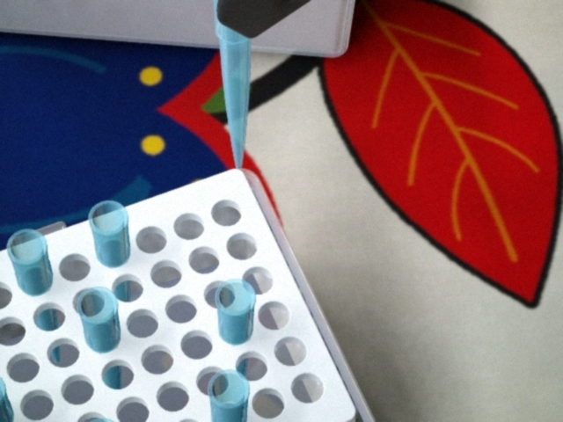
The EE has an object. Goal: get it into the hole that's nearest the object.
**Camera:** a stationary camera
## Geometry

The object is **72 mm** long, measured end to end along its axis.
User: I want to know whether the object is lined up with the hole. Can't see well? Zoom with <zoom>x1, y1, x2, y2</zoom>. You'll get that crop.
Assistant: <zoom>130, 100, 300, 270</zoom>
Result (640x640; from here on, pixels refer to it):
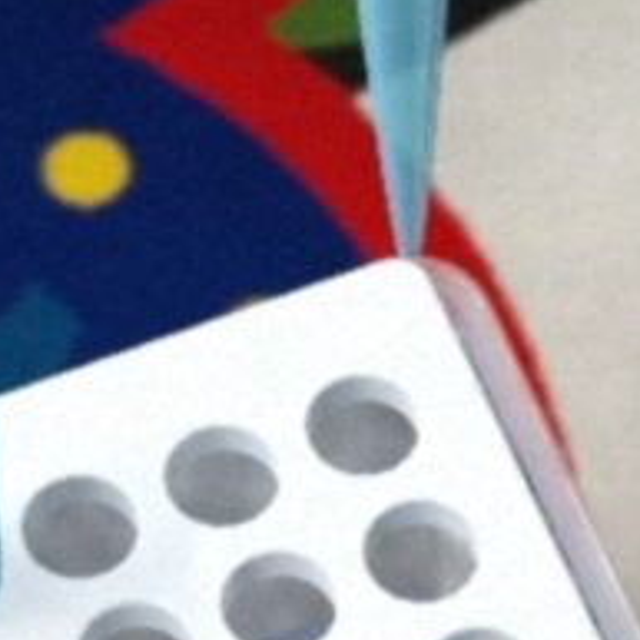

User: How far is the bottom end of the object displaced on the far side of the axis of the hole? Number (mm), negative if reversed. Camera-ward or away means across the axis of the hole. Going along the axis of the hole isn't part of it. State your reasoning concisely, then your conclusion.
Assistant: Bottom at [409, 252], hole at [364, 424]
Gap along the axis ≈ 22.5 mm
Pushed straight in, it lands at [409, 414]
Its miss has a component of 9.3 px farther from the camera
Scale that way ≈ 12.7 px/mm
Offset = 9.3 / 12.7 = 0.7 mm
=> 0.7

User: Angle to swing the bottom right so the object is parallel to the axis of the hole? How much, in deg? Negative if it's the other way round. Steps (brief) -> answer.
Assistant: Bottom at [409, 252]
20 mm back along its center line: [404, 67]
If it were straight, that would be at [410, 93]
The difference has a component of 5.8 px left
At about 15.9 px/mm, that's 5.8 / 15.9 = 0.4 mm
Its upper end leans asin(0.4 / 20) = 1° that way, so its bottom points right
=> -1

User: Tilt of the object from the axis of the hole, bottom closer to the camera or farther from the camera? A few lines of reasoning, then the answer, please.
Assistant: If it were straight, the object would be seen about 30° from end-on
It's seen about 36° from end-on
Its upper end leans 36 - 30 = 6° farther from the camera, so its bottom points closer to the camera
=> closer

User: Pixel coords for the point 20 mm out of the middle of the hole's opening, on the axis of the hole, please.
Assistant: [362, 281]

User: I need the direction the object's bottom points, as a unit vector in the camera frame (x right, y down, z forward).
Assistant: [-0.01, 0.56, 0.83]

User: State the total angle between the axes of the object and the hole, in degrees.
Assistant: 6°
